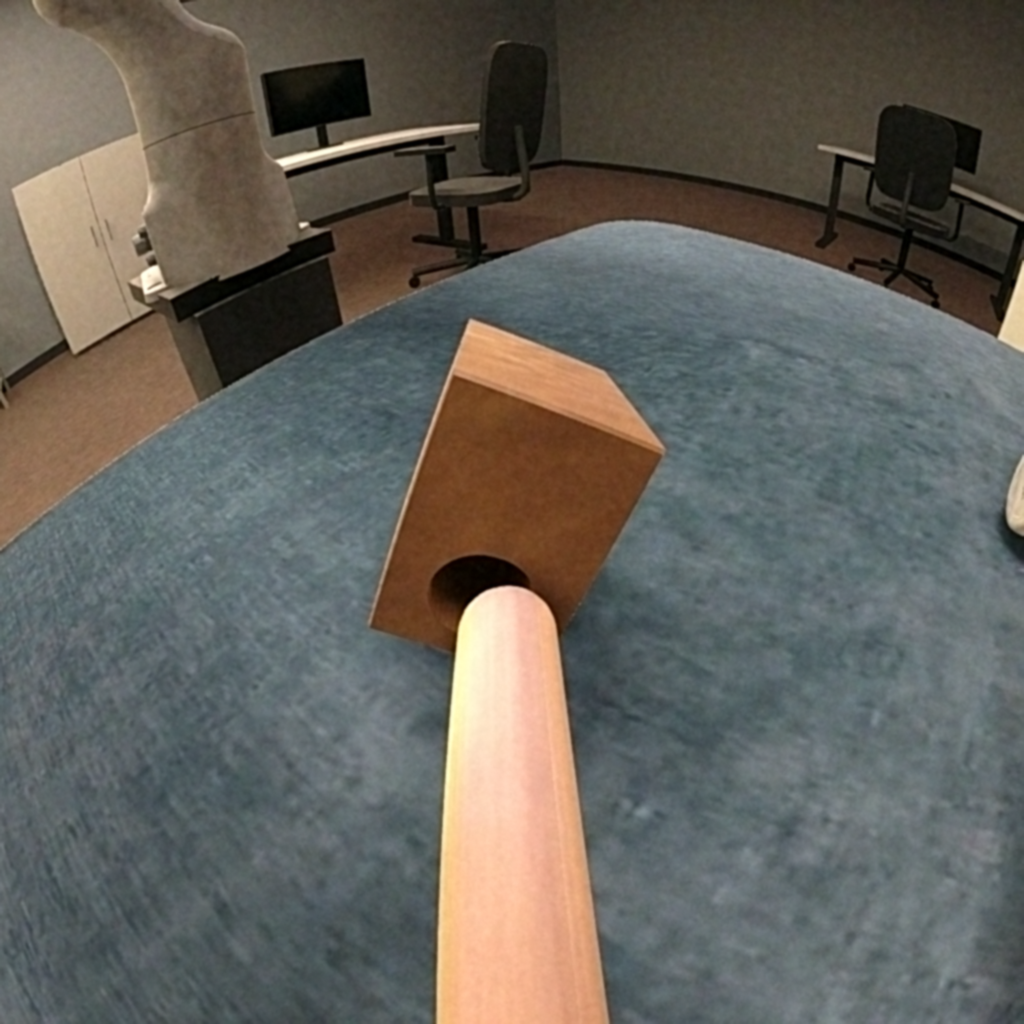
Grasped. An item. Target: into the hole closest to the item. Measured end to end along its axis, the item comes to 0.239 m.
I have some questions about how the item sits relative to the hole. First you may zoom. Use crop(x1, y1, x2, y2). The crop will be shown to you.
crop(300, 410, 790, 900)
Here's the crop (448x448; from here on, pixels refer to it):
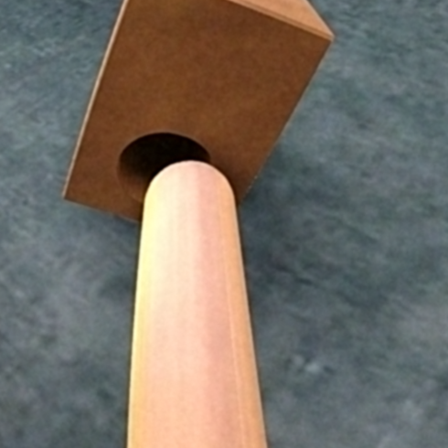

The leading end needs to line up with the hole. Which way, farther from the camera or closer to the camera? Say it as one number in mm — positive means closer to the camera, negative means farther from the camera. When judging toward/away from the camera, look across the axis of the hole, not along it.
1.8

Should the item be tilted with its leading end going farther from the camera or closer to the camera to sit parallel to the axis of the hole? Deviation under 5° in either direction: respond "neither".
neither

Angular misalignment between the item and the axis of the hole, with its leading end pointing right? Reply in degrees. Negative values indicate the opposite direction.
-1

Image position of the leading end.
(189, 185)

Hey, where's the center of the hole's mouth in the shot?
(165, 172)

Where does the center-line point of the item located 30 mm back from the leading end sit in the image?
(196, 324)

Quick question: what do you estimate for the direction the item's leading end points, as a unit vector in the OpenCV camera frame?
[-0.04, -0.46, 0.89]

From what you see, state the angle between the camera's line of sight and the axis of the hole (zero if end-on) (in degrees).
38°

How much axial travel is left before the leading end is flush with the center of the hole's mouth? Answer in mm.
1.5 mm

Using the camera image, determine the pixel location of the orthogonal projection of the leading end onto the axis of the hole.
(165, 178)

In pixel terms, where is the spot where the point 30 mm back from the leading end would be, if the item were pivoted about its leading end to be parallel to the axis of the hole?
(193, 327)

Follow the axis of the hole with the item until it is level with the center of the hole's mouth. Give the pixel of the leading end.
(188, 180)

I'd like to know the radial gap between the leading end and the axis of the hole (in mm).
4.6 mm

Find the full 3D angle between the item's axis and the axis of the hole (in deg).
2°
